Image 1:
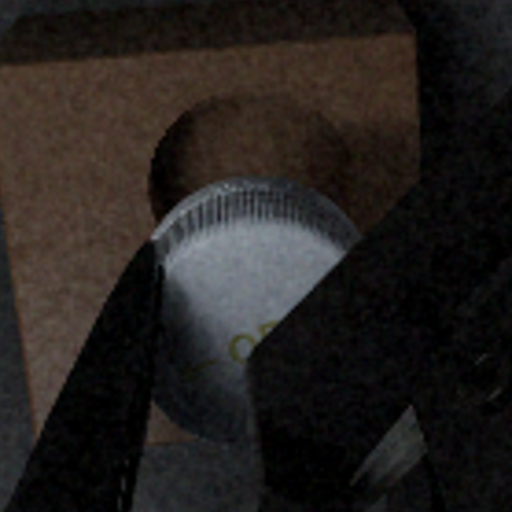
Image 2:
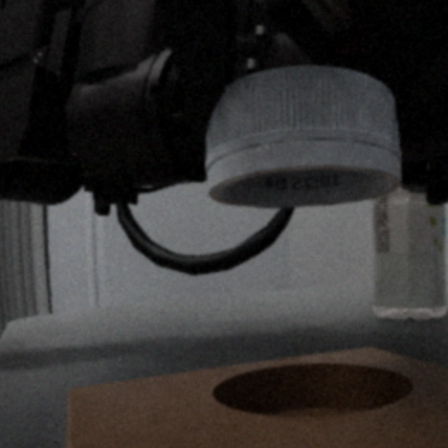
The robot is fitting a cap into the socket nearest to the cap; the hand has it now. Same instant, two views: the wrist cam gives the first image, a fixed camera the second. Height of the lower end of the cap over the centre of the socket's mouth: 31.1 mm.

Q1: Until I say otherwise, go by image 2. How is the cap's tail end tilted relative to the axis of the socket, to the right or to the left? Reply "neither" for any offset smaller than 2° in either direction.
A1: neither
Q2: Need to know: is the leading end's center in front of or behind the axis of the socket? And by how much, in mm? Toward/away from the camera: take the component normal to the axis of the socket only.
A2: in front, 0.3 mm
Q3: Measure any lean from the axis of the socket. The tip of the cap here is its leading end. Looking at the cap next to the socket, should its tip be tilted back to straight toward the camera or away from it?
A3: Its tip should be tilted back away from the camera.
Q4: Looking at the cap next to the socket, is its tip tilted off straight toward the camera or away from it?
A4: Its tip is tilted off toward the camera.
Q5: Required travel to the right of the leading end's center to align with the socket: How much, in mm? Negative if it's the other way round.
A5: 0.2
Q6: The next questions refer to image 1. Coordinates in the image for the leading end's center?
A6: [255, 284]
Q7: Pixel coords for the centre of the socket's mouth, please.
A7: [252, 187]
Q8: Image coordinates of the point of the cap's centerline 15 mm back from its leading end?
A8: [259, 338]
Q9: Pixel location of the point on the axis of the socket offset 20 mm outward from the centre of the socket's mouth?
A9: [255, 244]
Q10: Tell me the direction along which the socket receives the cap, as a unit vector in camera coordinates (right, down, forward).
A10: [-0.07, -0.25, 0.97]
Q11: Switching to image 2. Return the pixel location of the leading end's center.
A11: [305, 191]
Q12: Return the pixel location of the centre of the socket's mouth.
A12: [312, 384]
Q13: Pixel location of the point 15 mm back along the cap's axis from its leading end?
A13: [300, 103]
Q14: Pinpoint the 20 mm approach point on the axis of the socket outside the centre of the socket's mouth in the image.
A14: [308, 261]
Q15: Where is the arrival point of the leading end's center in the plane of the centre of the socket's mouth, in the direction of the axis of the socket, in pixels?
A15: [311, 385]
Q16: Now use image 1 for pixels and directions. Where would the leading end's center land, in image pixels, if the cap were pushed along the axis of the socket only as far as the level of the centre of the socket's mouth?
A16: [250, 188]
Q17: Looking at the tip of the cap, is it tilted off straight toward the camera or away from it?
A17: Away
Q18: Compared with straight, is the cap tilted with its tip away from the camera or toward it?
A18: It's tilted with its tip away from the camera.
